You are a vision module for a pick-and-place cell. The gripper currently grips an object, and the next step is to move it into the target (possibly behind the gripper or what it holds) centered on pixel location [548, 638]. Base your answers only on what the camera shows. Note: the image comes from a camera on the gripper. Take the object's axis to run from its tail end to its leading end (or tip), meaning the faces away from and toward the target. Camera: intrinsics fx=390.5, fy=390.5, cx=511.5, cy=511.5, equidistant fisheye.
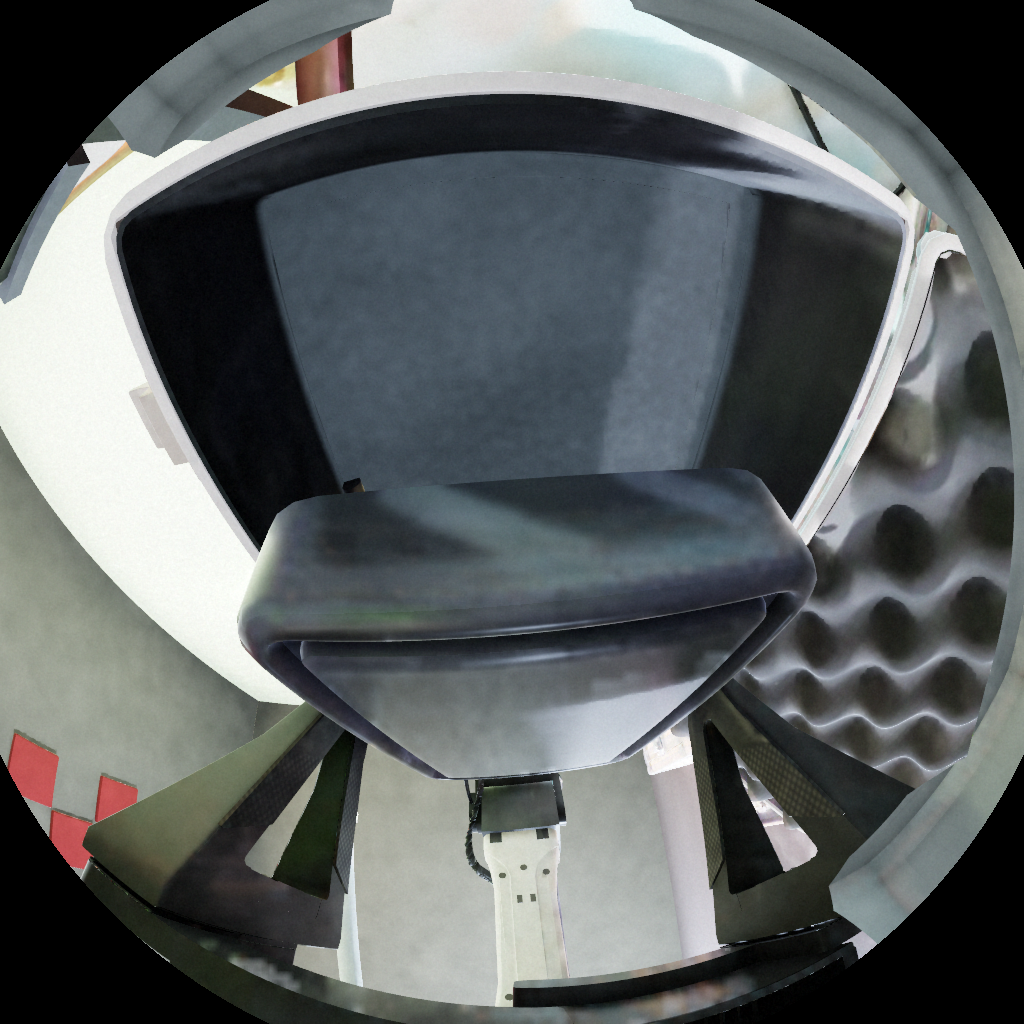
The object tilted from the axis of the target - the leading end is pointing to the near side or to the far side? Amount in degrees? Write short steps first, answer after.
Leading end at (526, 679)
20 mm back along its center line: (534, 747)
If it were straight, that would be at (535, 747)
The difference has a component of 0.1 px to the near side
At about 0.63 px/mm, that's 0.1 / 0.63 = 0.2 mm
Its tail end leans asin(0.2 / 20) = 1° that way, so its leading end points to the far side
=> 1° to the far side
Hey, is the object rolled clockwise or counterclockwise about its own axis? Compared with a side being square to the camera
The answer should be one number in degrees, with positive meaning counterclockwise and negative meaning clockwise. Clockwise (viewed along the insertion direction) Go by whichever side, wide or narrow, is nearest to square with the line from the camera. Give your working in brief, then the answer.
Across its leading end, its midline runs from (374, 685) to (672, 657)
Square to the camera, that would run from (377, 688) to (674, 654)
So it's rolled about 3° clockwise
=> -3
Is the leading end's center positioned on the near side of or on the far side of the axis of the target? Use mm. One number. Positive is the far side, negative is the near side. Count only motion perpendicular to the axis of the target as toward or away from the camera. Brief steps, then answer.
Leading end at (526, 679), target at (548, 638)
Gap along the axis ≈ 15.9 mm
Pushed straight in, it lands at (520, 630)
Its miss has a component of 11.4 px to the near side
Scale that way ≈ 1.4 px/mm
Offset = 11.4 / 1.4 = 8.1 mm
=> -8.1
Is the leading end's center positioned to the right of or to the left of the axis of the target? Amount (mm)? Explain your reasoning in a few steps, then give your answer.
Leading end at (526, 679), target at (548, 638)
Gap along the axis ≈ 15.9 mm
Pushed straight in, it lands at (520, 630)
Its miss has a component of 26.2 px left
Scale that way ≈ 3.24 px/mm
Offset = 26.2 / 3.24 = 8.1 mm
=> 8.1 mm left
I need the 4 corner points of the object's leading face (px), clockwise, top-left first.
(240, 504), (790, 465), (620, 720), (426, 739)
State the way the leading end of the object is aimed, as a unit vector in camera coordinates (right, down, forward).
[-0.09, -0.70, 0.71]
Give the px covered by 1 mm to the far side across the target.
1.3
